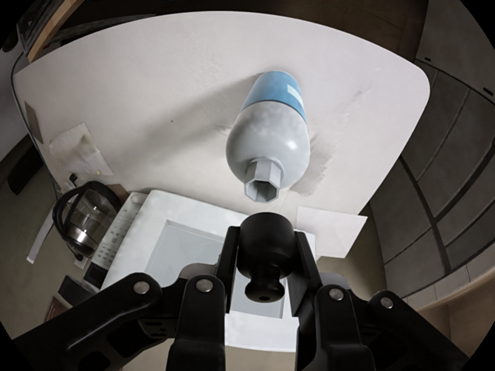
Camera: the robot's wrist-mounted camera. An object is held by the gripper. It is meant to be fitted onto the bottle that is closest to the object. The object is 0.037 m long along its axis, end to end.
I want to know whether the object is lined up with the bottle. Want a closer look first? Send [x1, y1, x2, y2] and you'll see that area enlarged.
[160, 140, 330, 310]
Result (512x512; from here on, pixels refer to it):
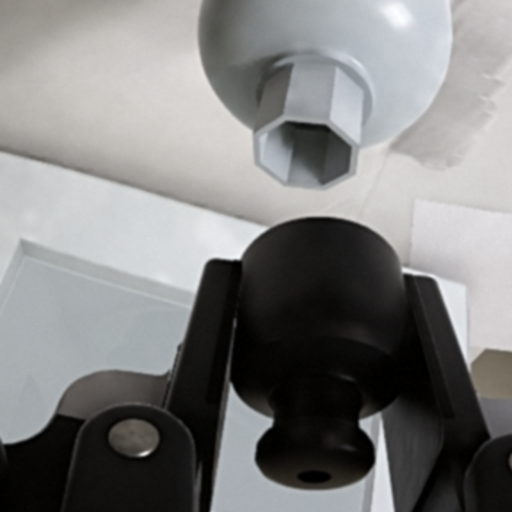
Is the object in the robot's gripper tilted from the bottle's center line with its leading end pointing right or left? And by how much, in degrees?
4° left
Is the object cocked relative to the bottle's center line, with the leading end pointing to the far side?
yes
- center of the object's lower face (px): x=319, y=274
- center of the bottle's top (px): x=305, y=155
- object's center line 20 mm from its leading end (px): x=317, y=373
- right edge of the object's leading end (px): x=399, y=280
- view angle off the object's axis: 47°
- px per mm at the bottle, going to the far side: 3.4
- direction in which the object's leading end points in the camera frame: [0.08, -0.55, 0.83]
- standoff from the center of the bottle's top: 27.2 mm
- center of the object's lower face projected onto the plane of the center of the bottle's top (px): x=334, y=156
